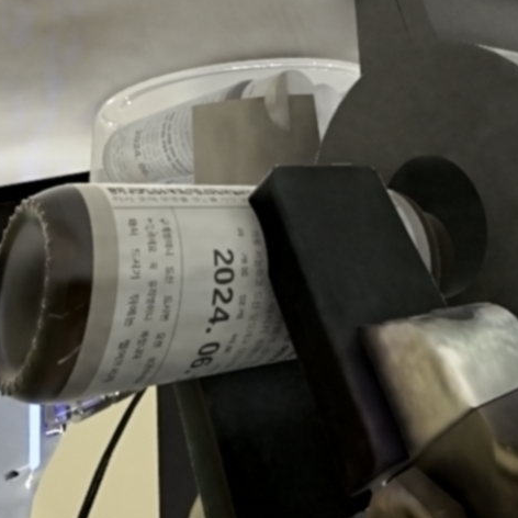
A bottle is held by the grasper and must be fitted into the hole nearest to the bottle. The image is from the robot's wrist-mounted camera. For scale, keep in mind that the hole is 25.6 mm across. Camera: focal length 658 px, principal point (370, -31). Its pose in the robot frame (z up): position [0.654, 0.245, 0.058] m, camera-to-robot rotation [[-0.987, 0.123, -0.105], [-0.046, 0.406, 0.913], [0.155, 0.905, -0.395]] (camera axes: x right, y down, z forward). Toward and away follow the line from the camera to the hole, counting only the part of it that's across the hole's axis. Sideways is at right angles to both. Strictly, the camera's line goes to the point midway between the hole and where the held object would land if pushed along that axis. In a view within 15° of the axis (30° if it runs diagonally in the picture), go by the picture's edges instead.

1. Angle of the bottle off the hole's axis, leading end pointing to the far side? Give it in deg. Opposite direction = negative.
-3
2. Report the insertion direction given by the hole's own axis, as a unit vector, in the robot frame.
[-0.72, 0.69, 0.00]
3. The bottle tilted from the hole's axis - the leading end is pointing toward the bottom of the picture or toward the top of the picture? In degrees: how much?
Down, 4°
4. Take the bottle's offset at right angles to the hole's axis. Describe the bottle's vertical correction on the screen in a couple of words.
Move it up
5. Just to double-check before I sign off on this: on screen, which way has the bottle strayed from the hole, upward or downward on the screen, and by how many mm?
Downward, 5 mm
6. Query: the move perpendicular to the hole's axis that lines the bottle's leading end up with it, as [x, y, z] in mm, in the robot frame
[-0.6, -0.7, -5.5]
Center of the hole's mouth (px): (430, 224)
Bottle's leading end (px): (421, 257)
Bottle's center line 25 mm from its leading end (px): (316, 266)
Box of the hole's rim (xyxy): [381, 154, 487, 297]
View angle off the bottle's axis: 43°
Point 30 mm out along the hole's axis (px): (314, 239)
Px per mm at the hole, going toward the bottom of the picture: 5.6
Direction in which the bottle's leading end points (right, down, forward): [0.72, 0.23, 0.65]
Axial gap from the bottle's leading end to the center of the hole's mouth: 3 mm
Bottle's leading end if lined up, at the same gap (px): (419, 225)
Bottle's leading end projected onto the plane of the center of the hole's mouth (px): (432, 255)
